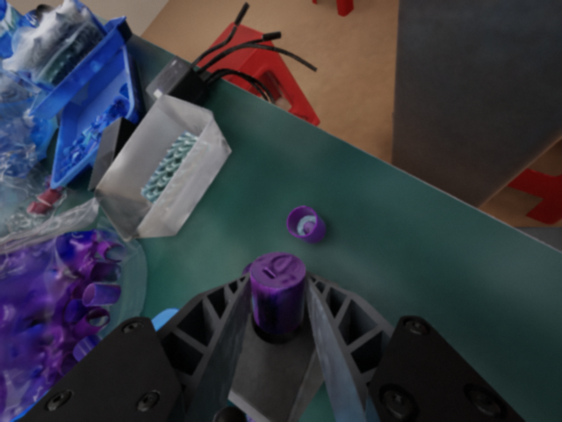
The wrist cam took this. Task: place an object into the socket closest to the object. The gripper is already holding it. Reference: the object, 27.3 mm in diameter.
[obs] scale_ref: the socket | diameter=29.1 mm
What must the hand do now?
Tilt the object's rear end 11° towards the camera, pivoting on its leading end. Shift the object 1 mm left. Then push it straight in.
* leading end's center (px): (278, 311)
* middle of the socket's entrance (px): (277, 316)
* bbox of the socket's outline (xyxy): [251, 293, 303, 344]
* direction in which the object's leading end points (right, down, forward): [0.01, 0.91, 0.41]
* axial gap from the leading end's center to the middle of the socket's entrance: 4 mm
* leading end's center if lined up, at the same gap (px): (277, 312)
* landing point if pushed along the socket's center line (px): (278, 315)
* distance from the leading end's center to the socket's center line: 1 mm
